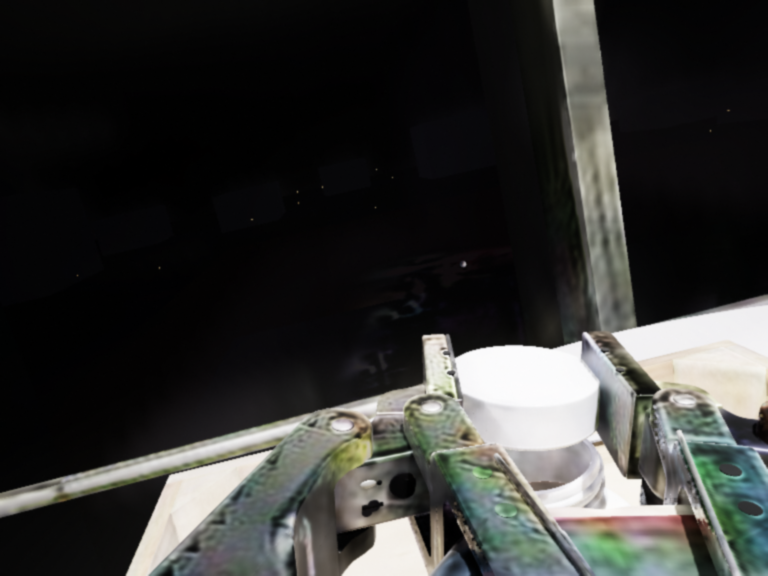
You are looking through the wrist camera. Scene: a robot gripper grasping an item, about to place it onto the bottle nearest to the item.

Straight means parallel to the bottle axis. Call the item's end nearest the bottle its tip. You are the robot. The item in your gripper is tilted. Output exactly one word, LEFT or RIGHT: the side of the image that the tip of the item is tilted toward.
LEFT
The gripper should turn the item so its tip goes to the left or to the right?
So the tip goes to the right.
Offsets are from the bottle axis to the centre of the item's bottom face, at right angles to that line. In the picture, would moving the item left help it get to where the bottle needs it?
No
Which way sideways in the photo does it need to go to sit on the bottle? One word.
right
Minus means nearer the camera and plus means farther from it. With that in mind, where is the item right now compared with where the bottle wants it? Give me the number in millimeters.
-3.2 mm
